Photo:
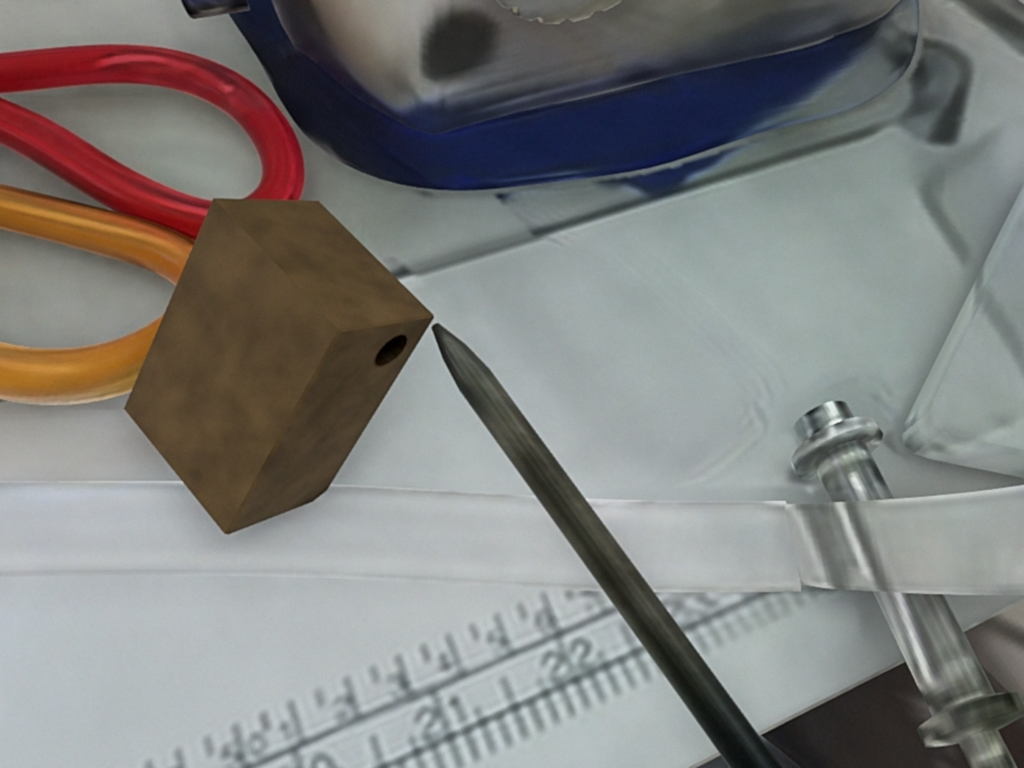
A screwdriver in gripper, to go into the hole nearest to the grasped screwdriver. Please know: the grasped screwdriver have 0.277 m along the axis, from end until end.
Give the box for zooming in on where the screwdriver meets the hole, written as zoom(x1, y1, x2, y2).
zoom(320, 160, 610, 450)
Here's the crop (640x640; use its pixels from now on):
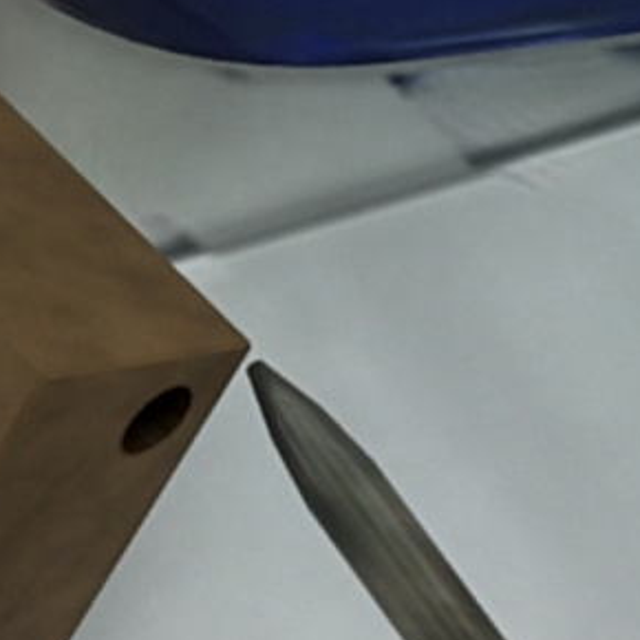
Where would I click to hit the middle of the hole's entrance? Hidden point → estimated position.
(157, 420)
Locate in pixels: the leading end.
(252, 363)
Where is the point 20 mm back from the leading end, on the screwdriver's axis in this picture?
(395, 566)
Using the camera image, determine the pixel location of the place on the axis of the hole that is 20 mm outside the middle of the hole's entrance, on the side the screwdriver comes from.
(326, 594)
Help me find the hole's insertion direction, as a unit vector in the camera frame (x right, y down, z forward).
[-0.68, -0.67, 0.29]
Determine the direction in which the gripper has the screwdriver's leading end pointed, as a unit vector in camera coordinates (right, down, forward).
[-0.57, -0.79, 0.23]
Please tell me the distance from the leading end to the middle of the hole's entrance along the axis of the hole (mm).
2.0 mm
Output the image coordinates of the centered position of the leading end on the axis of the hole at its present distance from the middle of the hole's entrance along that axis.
(174, 437)
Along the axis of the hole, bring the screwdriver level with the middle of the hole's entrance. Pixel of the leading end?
(235, 346)
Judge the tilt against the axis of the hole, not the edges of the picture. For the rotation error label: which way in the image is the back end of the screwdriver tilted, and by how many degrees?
Left, 9°
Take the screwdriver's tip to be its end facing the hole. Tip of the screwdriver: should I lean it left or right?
Left.
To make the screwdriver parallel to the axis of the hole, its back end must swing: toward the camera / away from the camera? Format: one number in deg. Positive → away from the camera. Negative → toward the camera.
-4
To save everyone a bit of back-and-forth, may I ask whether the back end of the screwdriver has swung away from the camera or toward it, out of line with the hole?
Away
